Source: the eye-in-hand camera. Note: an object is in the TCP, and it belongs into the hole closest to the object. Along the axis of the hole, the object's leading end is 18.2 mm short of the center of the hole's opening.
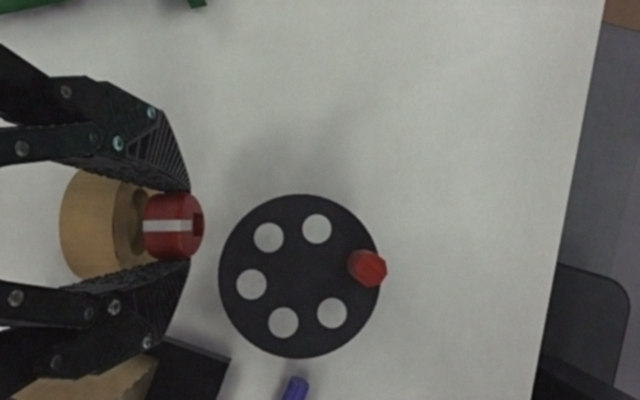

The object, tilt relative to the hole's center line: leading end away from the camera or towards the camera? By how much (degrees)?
away, 6°

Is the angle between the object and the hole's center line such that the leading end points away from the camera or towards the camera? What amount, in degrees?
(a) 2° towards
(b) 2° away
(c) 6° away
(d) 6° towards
c

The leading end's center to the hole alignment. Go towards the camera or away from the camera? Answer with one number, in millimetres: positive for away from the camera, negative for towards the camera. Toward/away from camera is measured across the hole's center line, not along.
24.9

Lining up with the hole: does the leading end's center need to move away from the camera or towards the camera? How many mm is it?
away, 24.9 mm

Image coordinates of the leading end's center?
(157, 225)

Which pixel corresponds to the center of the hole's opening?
(141, 221)

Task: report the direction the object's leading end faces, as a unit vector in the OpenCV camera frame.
[-1.00, 0.02, 0.06]

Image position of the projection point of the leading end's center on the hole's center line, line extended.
(174, 221)

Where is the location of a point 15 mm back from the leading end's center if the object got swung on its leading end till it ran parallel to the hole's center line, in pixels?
(188, 225)
